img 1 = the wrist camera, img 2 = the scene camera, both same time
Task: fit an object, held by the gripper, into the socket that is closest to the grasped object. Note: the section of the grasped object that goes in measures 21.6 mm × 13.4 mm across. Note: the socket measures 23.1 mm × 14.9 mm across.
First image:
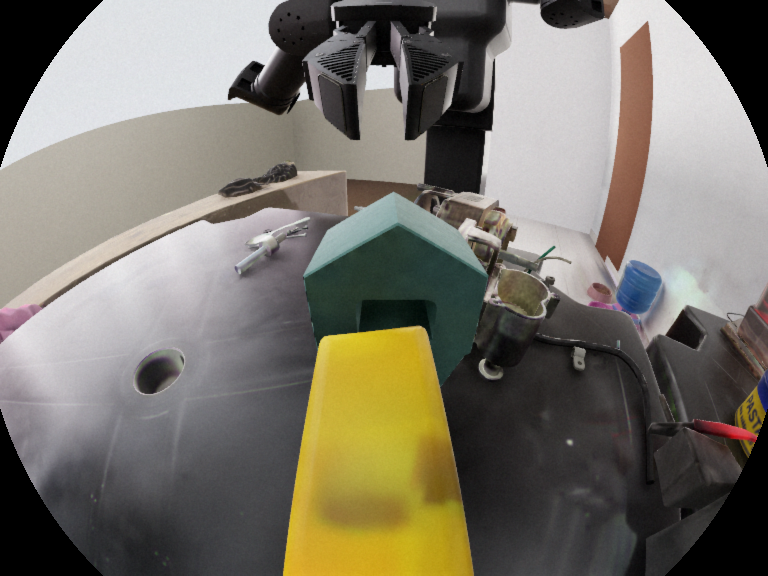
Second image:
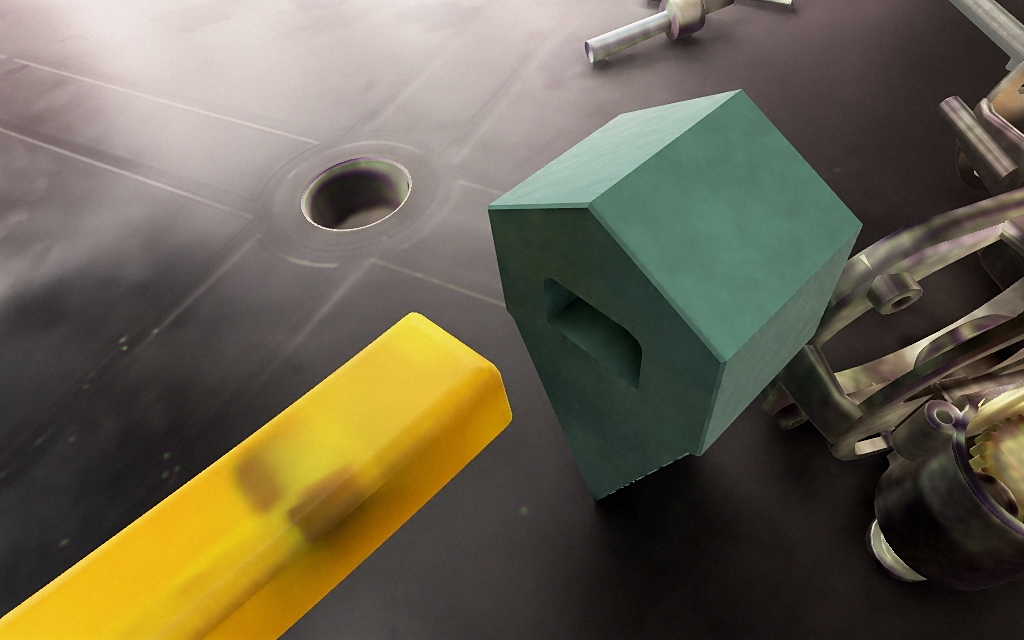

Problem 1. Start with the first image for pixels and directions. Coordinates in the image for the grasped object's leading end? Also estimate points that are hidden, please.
(376, 349)

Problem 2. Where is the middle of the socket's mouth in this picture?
(396, 320)

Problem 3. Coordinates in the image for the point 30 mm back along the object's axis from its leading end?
(371, 499)

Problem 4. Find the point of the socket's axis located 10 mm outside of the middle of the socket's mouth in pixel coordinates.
(397, 344)

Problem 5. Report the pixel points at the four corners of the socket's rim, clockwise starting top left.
(354, 299), (438, 299), (432, 339), (357, 339)

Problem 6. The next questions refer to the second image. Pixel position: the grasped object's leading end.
(467, 358)

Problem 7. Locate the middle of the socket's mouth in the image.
(590, 330)

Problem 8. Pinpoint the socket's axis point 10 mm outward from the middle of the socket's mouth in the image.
(550, 364)

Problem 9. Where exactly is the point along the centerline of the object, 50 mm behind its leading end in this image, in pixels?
(163, 596)

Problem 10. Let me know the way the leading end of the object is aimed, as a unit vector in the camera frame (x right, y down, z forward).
[0.73, -0.57, 0.37]

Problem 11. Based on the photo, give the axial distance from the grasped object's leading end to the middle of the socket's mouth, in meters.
0.023 m

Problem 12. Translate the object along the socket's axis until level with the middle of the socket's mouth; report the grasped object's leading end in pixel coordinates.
(568, 277)

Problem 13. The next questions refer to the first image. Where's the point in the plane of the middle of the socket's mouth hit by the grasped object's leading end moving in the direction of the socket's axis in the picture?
(378, 290)

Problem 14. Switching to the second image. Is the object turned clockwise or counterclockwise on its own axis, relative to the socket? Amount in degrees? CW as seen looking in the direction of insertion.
Counterclockwise, 6°

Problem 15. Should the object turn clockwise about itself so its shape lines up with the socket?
Yes

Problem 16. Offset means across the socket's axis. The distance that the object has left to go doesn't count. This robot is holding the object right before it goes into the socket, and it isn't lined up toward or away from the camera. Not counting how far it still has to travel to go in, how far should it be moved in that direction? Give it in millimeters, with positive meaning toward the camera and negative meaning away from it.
-6 mm

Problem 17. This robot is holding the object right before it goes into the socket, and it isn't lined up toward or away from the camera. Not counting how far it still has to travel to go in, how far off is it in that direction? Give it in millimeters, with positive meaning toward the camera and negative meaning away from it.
+6 mm

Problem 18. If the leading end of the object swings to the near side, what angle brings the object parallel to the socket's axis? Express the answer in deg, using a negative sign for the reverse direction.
1

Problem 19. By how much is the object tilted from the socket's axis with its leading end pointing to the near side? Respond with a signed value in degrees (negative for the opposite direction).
-1
